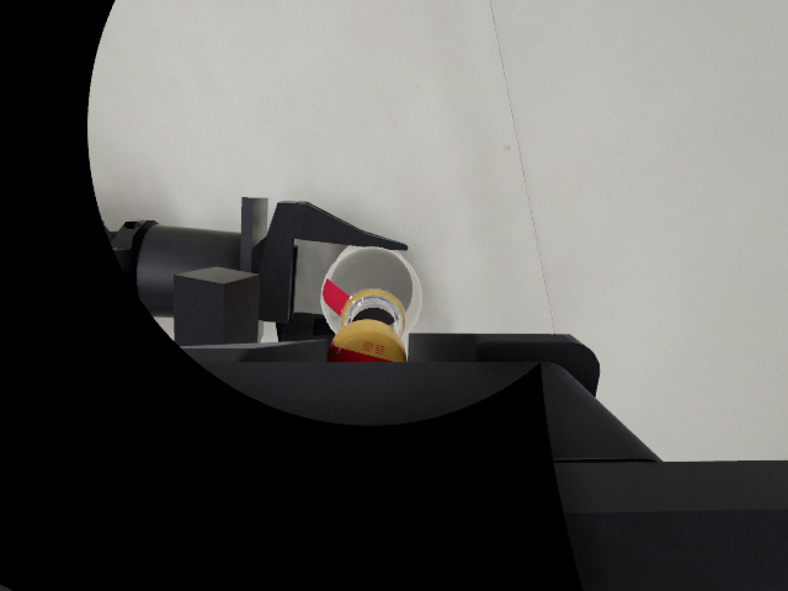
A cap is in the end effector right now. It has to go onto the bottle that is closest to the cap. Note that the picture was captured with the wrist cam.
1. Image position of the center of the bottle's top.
(373, 330)

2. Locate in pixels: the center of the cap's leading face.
(367, 355)

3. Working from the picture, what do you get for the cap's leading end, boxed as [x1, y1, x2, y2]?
[328, 319, 405, 390]

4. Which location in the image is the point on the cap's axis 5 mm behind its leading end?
(367, 361)

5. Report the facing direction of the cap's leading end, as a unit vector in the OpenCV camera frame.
[-0.06, -0.24, 0.97]

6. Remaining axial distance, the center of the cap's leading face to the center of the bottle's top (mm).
23.7 mm

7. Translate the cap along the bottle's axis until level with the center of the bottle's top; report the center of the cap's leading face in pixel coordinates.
(367, 334)

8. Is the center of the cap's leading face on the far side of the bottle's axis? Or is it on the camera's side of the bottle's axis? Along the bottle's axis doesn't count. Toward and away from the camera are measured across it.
Far side

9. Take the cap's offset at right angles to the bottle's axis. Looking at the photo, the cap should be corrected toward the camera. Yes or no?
Yes
